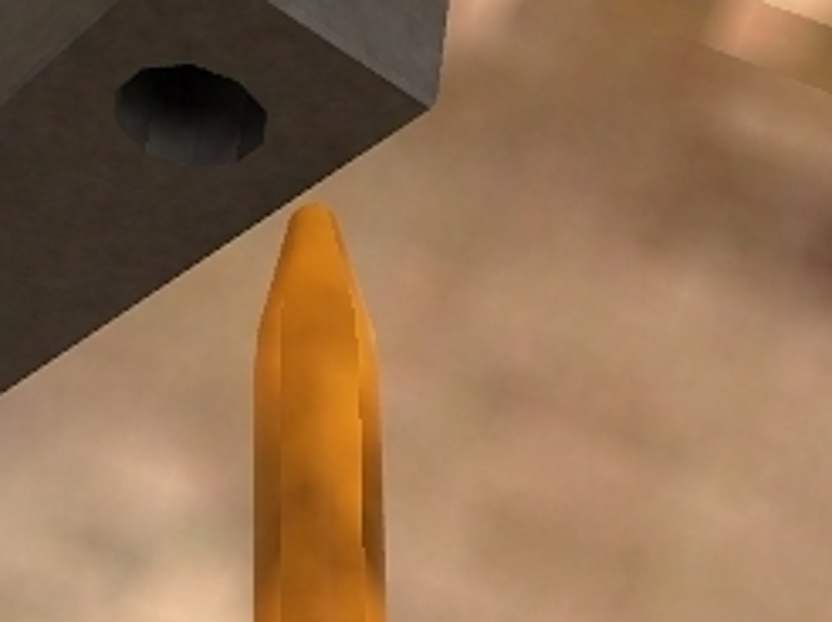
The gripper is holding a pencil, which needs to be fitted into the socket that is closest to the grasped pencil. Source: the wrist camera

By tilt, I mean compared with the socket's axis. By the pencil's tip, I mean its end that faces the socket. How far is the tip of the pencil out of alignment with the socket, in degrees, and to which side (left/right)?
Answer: 7 degrees, left
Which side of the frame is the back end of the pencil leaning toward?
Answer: Right
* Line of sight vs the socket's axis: 53°
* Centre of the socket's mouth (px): [190, 117]
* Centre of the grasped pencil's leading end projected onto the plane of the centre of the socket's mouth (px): [322, 143]
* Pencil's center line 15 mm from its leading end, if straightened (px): [282, 420]
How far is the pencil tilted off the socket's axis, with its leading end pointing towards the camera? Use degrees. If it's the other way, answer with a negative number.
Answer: -4
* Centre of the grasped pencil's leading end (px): [312, 210]
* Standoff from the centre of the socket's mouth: 5.1 mm
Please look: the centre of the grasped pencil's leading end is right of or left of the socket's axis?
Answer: Right
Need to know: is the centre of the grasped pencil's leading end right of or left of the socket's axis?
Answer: Right
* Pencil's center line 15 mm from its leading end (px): [315, 415]
